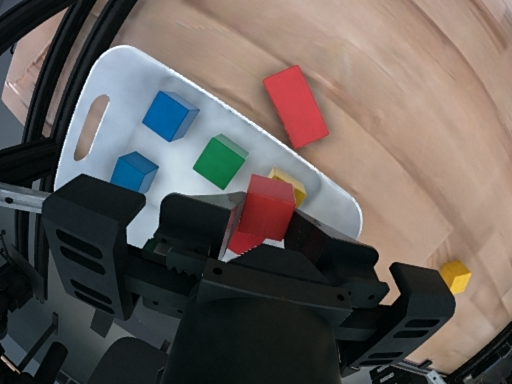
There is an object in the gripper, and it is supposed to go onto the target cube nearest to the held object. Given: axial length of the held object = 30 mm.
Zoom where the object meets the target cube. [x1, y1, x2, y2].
[210, 100, 340, 230]
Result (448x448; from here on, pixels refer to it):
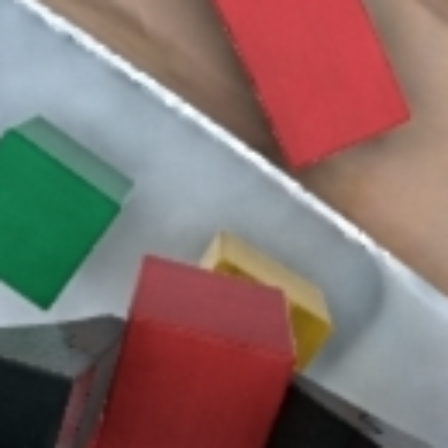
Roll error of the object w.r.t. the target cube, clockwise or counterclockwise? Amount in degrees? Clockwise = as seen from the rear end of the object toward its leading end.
16° counterclockwise
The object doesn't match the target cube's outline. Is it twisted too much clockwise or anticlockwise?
anticlockwise
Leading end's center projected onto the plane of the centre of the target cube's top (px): [197, 318]
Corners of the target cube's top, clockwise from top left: [220, 257], [336, 328], [260, 432], [148, 367]
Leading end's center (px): [196, 333]
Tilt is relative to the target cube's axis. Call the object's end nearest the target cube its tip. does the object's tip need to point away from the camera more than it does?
yes
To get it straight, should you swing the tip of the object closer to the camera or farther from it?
farther
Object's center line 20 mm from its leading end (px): [193, 381]
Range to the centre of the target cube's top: 18.7 cm
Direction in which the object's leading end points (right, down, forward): [0.06, -0.44, 0.90]
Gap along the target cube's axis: 9 mm
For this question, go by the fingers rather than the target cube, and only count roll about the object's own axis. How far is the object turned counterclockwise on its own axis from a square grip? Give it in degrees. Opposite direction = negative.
2
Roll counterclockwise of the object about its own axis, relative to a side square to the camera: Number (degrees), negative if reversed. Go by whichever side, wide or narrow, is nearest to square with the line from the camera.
-13
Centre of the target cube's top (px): [241, 348]
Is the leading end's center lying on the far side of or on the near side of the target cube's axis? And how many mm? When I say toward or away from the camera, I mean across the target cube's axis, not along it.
7 mm to the near side
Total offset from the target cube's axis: 12 mm
